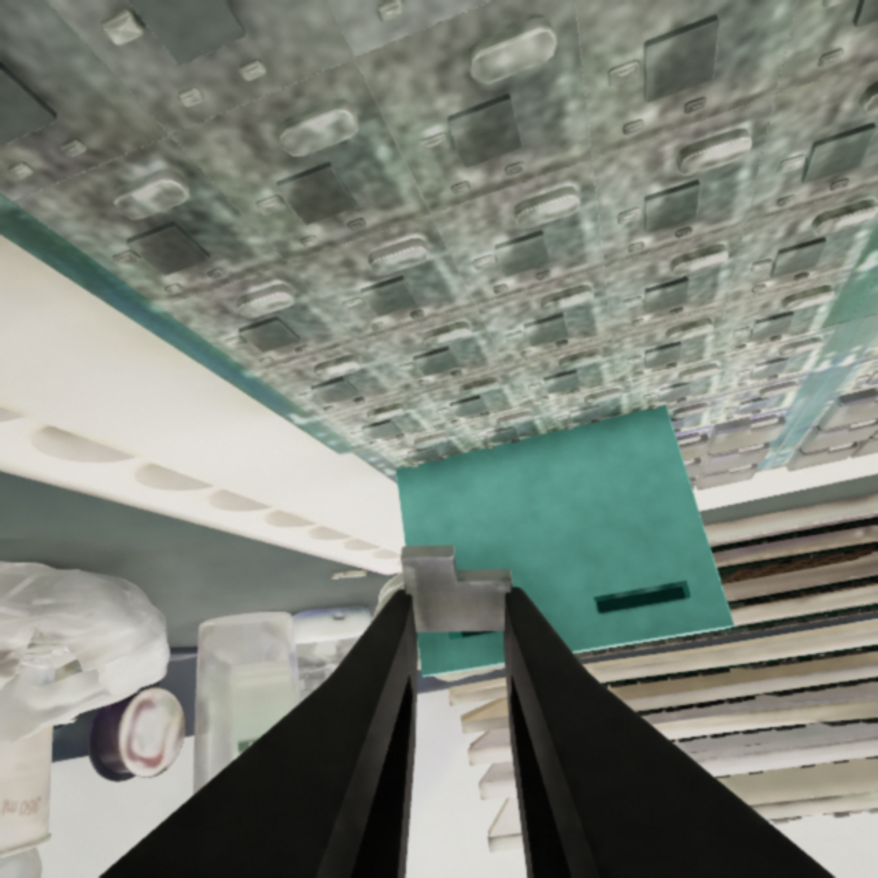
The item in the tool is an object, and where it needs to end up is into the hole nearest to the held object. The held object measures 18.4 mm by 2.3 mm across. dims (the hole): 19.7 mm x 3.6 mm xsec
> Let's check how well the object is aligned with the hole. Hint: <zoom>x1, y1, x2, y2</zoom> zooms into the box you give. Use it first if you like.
<zoom>360, 500, 610, 750</zoom>
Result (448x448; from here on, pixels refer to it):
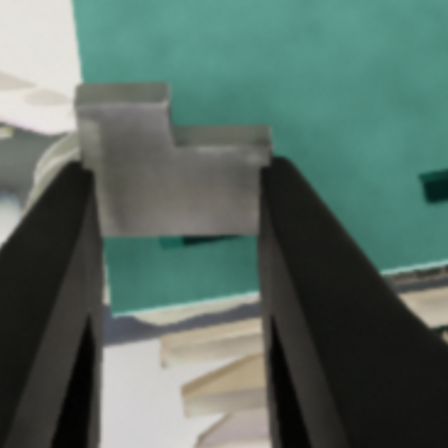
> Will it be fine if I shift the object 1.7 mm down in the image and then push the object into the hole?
No. That move goes the wrong way. Tilt the object's rear end 11 deg left and 34 deg down in the image, pivoting on its leading end. Twist it 4 deg counterclockwise, as seen from its rear end. Move the object 1.7 mm up in the image. Then push it straight in.
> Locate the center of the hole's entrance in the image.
(232,222)
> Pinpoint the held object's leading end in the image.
(179,228)
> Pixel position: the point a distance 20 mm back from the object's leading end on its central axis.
(173,92)
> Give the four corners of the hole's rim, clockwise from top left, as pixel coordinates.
(156,221), (306,194), (312,224), (160,250)
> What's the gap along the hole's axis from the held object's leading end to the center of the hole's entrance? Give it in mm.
Hard to tell when looking along the axis: roughly 25 to 41 mm. A look from the side would help.
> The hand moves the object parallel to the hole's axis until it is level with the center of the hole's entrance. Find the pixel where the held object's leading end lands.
(235,236)
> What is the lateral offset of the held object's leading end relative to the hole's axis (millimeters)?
1.7 mm
